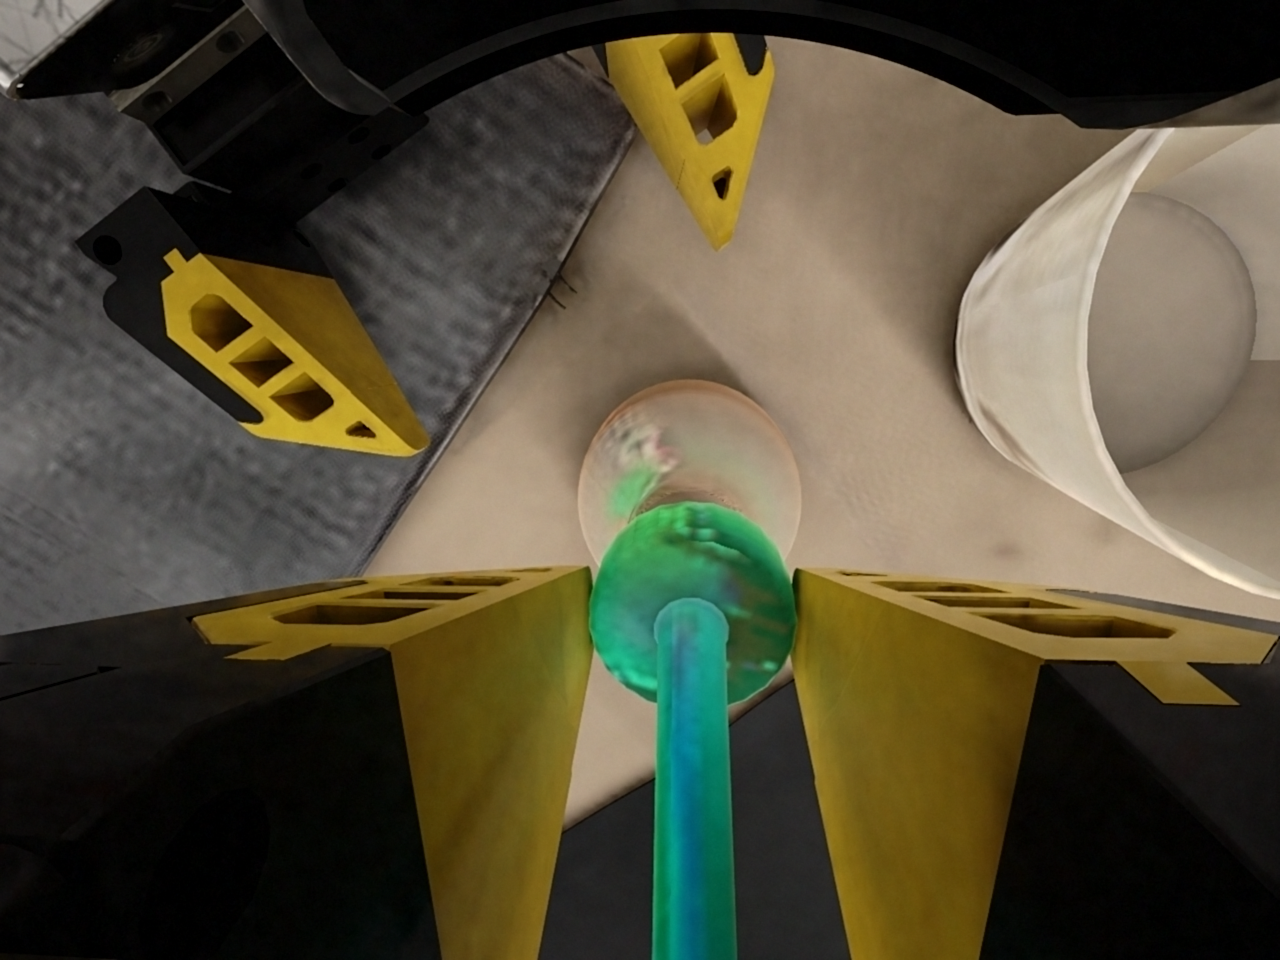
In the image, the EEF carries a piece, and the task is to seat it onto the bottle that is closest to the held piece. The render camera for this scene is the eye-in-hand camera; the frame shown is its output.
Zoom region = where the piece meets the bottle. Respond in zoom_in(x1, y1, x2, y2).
zoom_in(330, 240, 1050, 960)
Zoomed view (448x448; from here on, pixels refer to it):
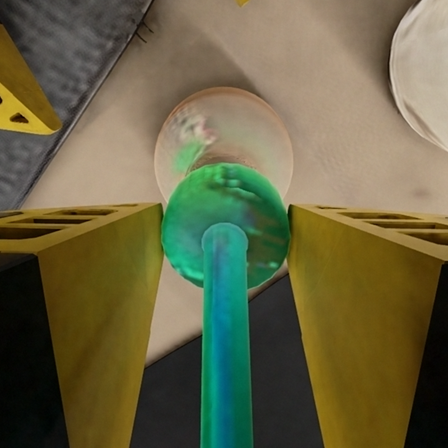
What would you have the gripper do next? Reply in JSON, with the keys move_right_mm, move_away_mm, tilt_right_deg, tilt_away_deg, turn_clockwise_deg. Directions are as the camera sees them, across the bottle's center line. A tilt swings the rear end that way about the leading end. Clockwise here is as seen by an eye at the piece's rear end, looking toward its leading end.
{"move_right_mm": -0.3, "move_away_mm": 0.1, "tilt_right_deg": 1, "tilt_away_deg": -8, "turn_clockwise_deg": 0}
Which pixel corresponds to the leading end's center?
[225, 217]
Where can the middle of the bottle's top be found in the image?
[223, 192]
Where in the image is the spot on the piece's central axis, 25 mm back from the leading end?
[224, 274]
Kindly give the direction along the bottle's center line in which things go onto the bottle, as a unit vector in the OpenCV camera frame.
[0.07, -0.16, 0.98]
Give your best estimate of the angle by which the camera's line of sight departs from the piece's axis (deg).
28
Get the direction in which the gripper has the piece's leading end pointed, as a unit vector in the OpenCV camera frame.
[0.09, -0.30, 0.95]
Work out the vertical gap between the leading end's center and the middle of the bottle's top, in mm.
25
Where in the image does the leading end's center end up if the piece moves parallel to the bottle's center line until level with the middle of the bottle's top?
[224, 191]
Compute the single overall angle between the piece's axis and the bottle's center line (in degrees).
8
